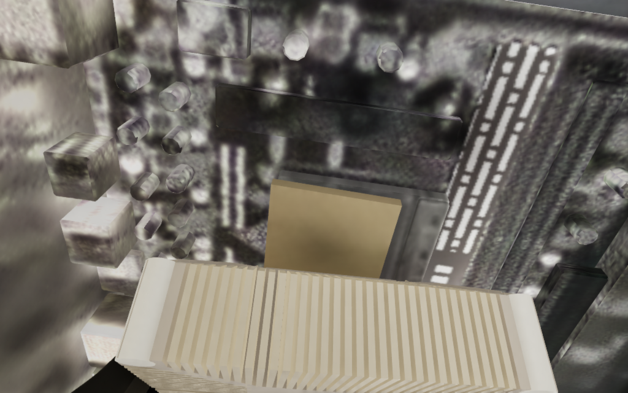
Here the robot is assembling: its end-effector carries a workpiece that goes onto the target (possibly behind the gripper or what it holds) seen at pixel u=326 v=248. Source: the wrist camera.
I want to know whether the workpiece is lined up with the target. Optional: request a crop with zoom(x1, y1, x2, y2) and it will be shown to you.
zoom(120, 33, 480, 393)
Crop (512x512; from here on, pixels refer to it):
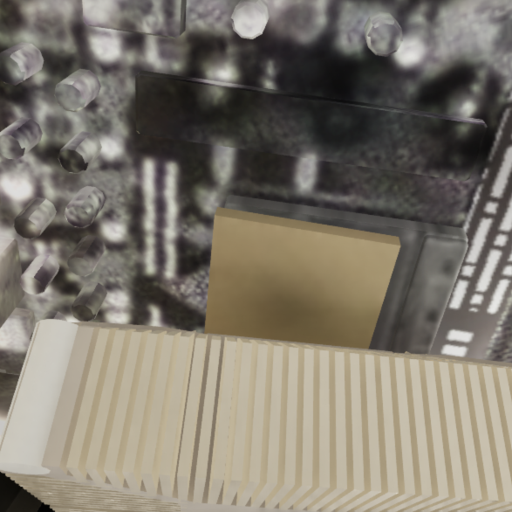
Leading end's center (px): [287, 372]
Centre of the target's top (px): [292, 306]
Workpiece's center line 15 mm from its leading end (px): [284, 453]
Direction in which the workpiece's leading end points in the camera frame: [0.05, -0.83, 0.56]
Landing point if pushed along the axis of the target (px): [292, 303]
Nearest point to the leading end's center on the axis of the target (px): [288, 375]
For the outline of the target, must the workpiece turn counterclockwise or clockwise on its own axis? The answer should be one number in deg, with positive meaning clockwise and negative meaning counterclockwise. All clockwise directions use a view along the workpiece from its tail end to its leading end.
-1
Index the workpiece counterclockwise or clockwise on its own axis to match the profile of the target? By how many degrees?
1° counterclockwise
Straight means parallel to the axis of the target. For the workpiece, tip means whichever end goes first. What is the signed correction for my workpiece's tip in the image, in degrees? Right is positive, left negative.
2°
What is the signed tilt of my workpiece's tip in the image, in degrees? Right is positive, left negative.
-2°
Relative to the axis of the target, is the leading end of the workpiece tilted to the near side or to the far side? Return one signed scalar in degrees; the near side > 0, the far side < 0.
25
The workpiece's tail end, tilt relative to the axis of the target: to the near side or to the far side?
Far side
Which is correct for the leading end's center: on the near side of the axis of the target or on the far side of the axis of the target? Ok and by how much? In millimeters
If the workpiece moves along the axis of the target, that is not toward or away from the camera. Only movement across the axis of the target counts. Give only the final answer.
0.8 mm to the near side
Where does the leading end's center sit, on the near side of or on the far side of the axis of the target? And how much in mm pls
0.8 mm to the near side
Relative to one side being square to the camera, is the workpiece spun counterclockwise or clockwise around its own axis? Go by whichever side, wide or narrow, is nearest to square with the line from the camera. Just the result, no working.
Clockwise
